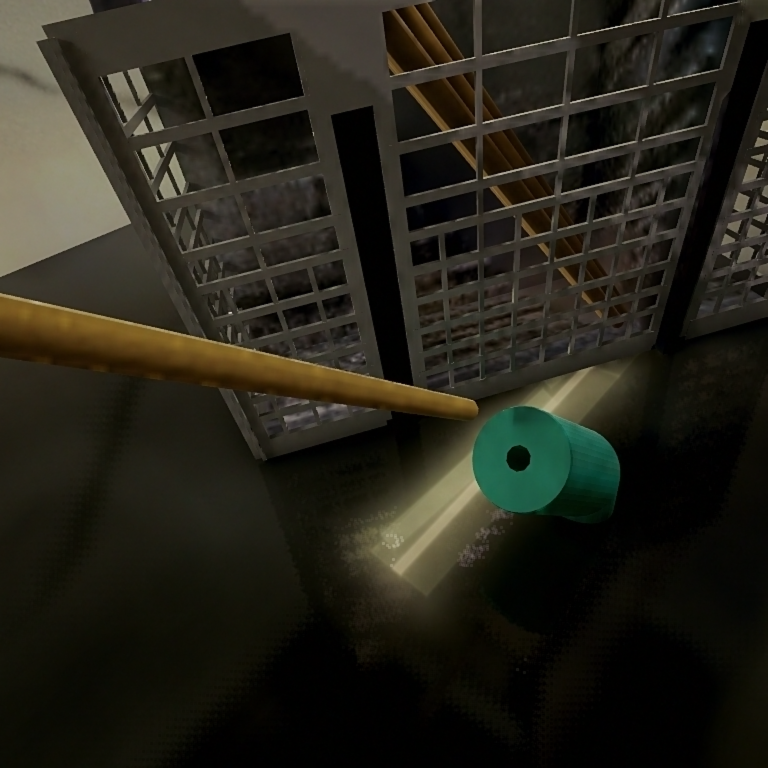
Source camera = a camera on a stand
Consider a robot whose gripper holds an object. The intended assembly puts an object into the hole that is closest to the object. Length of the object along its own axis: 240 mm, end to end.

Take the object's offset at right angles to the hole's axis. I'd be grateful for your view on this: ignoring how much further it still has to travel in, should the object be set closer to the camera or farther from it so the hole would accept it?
closer
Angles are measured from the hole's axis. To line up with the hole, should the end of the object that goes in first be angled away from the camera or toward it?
away
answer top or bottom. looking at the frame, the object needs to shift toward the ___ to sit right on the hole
bottom
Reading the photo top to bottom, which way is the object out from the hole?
Toward the top
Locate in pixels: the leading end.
(471, 410)
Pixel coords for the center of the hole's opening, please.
(518, 458)
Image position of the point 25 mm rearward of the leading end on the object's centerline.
(393, 396)
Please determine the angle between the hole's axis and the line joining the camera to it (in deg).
26.4
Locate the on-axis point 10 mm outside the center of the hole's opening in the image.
(497, 453)
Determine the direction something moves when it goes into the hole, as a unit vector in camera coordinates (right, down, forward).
[0.64, 0.21, 0.74]
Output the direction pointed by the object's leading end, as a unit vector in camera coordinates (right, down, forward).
[0.69, 0.14, 0.71]
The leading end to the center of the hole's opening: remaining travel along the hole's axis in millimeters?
14 mm
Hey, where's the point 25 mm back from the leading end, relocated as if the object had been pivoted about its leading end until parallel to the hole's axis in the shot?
(400, 387)
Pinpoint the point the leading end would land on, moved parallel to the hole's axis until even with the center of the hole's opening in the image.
(502, 420)
